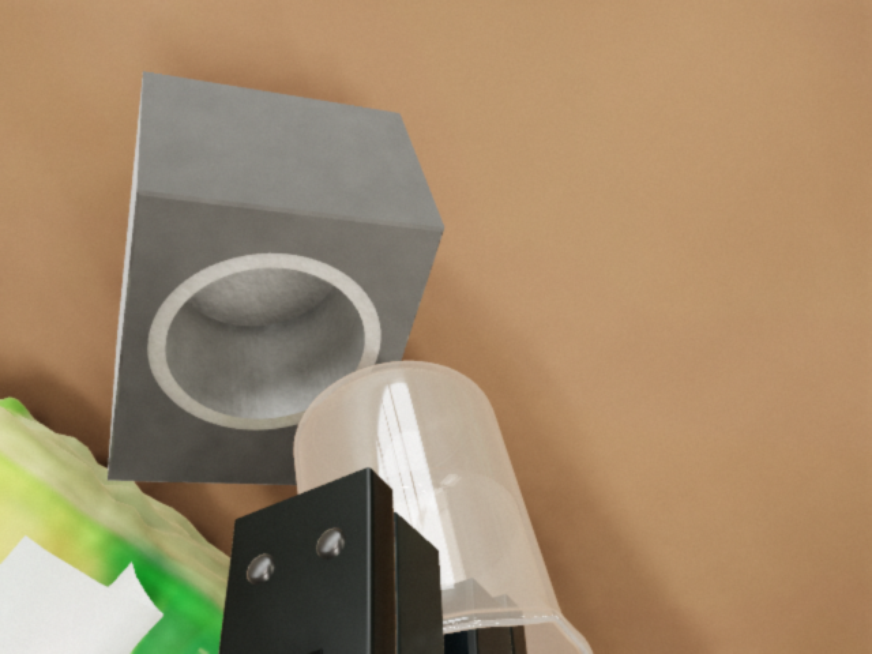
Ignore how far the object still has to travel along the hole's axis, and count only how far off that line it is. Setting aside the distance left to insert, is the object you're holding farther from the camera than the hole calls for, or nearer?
Nearer

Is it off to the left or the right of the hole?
right

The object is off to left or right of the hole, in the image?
Right

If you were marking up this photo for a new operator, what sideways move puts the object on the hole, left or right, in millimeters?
Left, 19.6 mm
